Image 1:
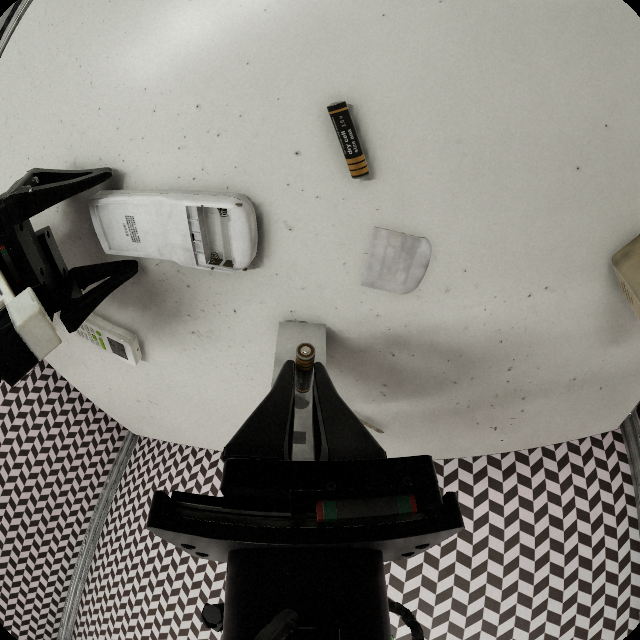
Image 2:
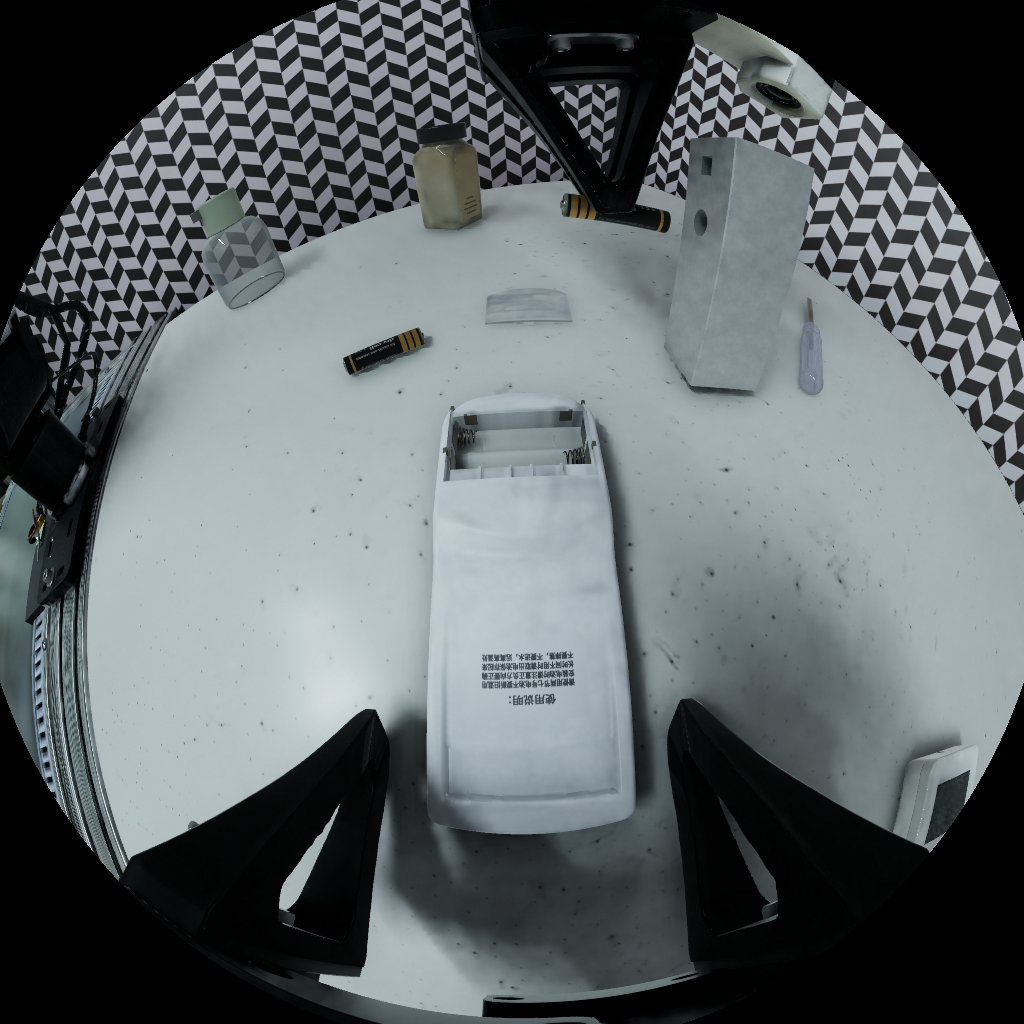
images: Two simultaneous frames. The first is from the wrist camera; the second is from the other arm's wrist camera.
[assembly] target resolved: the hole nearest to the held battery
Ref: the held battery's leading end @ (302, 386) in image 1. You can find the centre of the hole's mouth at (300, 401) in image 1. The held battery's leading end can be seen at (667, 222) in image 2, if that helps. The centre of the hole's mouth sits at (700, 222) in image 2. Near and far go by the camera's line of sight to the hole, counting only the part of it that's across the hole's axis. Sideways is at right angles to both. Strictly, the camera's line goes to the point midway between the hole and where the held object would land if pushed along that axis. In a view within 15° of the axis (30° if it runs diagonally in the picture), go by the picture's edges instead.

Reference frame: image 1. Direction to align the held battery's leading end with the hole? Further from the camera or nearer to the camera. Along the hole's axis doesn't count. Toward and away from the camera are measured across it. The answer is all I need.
Nearer

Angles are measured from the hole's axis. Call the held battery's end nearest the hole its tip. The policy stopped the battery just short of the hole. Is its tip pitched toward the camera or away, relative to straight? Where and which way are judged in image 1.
Its tip is pitched away from the camera.

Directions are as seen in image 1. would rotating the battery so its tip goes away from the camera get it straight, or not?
no
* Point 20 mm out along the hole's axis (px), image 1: (301, 385)
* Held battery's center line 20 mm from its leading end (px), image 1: (304, 371)
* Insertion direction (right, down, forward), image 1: [-0.07, 0.69, 0.72]
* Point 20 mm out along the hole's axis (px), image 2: (655, 215)
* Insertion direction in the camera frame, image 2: [1.00, -0.05, -0.03]
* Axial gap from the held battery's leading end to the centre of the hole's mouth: 14 mm
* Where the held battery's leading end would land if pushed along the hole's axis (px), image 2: (698, 228)
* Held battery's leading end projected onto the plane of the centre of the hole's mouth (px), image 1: (302, 397)

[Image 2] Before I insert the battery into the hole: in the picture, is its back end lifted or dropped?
Lifted

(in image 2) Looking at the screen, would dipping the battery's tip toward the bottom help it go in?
No
